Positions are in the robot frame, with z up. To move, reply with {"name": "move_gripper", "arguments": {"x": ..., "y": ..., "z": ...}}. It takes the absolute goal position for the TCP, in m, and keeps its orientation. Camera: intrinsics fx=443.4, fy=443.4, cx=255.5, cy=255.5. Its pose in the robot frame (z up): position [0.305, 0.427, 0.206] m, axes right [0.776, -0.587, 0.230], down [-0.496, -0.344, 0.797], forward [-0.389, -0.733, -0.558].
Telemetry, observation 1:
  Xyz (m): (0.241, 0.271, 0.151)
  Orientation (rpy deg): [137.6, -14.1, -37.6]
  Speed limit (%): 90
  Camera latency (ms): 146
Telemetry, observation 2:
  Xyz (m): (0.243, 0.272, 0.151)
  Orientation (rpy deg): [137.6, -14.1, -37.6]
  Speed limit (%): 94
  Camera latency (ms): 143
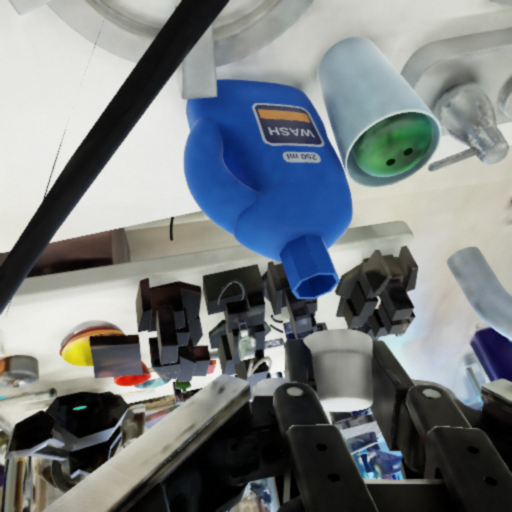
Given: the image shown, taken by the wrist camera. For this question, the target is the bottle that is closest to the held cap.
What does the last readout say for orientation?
[137.6, -14.1, -37.6]
